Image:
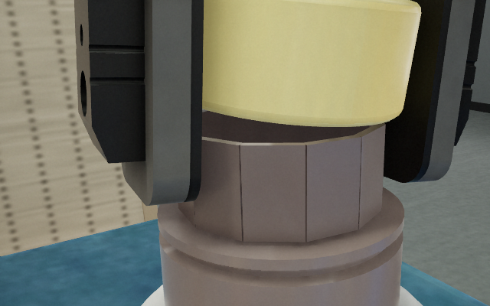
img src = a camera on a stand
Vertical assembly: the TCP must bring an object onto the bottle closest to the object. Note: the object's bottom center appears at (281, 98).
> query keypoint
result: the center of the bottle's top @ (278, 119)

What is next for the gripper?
Tilt the object's tail end 7 degrees left, pivoting on its bottom. Move the object 4 mm to the near side. Then push it straight on.
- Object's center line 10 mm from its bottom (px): (288, 39)
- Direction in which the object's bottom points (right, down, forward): [-0.09, 0.95, 0.30]
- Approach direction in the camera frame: [0.03, 0.96, 0.27]
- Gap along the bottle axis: 3 mm
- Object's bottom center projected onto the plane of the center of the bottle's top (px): (282, 113)
